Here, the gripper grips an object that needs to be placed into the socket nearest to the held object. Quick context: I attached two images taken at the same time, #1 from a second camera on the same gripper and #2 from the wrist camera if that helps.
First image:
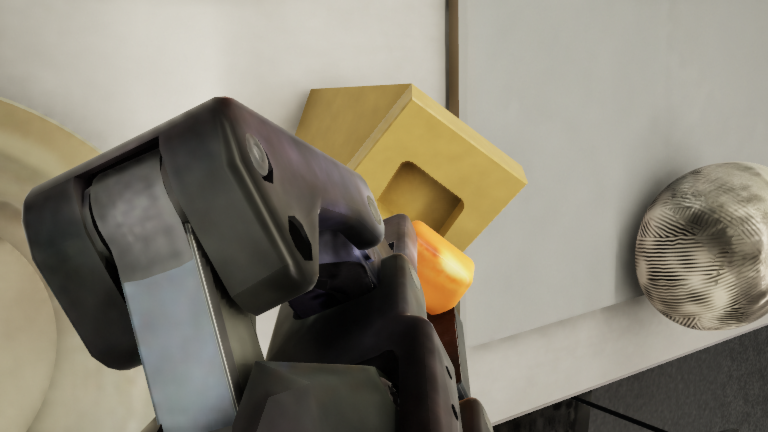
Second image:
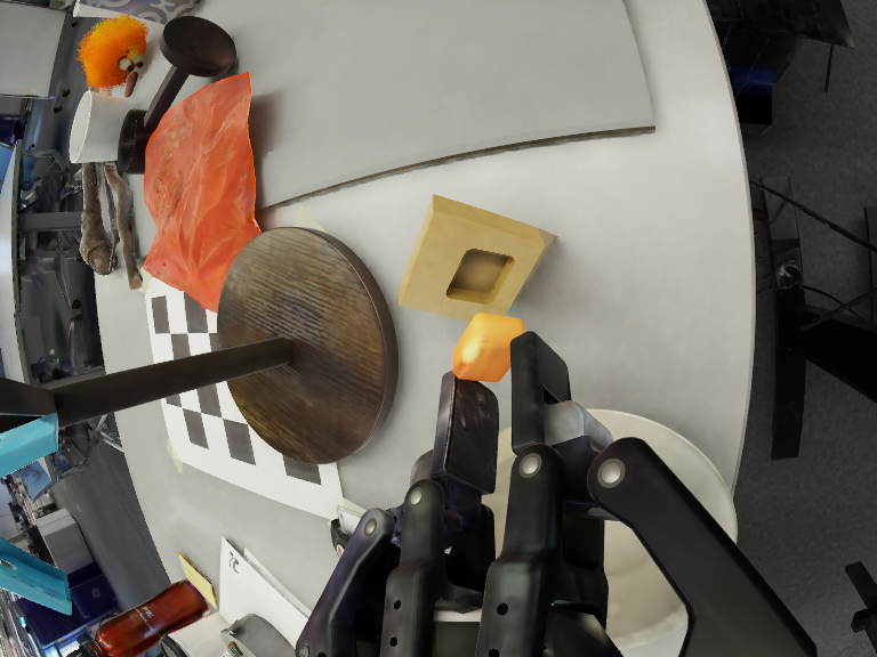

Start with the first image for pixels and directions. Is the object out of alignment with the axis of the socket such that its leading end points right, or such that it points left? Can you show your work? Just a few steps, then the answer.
Leading end at (431, 258)
10 mm back along its center line: (429, 277)
If it were straight, that would be at (432, 278)
The difference has a component of 3.0 px left
At about 3.92 px/mm, that's 3.0 / 3.92 = 0.8 mm
Its tail end leans asin(0.8 / 10) = 5° that way, so its leading end points right
Answer: right
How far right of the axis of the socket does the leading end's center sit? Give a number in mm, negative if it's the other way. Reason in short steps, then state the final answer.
Leading end at (431, 258), socket at (420, 205)
Gap along the axis ≈ 32.6 mm
Pushed straight in, it lands at (427, 205)
Its miss has a component of 7.6 px right
Scale that way ≈ 3.24 px/mm
Offset = 7.6 / 3.24 = 2.3 mm
Answer: 2.3
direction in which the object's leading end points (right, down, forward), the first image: [0.11, -0.43, 0.90]
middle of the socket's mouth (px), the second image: (479, 277)
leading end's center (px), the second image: (486, 333)
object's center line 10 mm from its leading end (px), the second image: (489, 358)
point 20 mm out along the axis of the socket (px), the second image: (484, 312)
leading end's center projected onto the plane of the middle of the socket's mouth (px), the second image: (478, 273)
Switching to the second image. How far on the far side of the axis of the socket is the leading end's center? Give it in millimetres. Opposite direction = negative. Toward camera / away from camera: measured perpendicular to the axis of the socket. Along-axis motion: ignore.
-2.3
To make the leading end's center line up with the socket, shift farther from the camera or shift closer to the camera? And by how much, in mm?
farther, 2.3 mm
